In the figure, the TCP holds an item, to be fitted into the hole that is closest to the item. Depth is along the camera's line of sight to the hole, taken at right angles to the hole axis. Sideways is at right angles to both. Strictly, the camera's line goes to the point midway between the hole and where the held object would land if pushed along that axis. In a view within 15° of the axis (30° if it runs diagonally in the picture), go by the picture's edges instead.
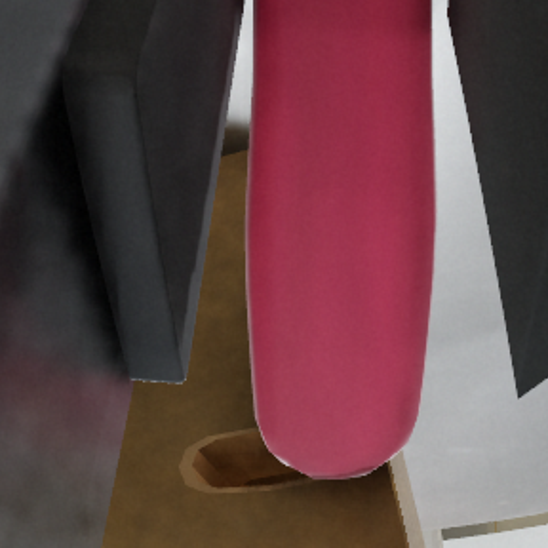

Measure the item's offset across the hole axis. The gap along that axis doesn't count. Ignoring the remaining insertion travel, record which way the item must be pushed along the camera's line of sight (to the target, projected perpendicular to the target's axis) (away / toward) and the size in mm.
Away, 9.0 mm
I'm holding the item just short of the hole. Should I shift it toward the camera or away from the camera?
I should shift it away from the camera.
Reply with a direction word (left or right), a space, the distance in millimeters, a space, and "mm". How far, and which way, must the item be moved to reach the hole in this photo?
left 7.1 mm
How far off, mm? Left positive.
-7.1 mm
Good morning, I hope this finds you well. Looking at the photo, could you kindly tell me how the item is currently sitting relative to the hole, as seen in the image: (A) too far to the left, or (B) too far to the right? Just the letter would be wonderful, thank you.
B
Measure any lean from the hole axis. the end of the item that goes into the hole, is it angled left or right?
left
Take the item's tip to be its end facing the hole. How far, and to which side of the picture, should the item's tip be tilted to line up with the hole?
17° to the right
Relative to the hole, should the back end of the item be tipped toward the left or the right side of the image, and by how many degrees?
Toward the left side, 17 degrees
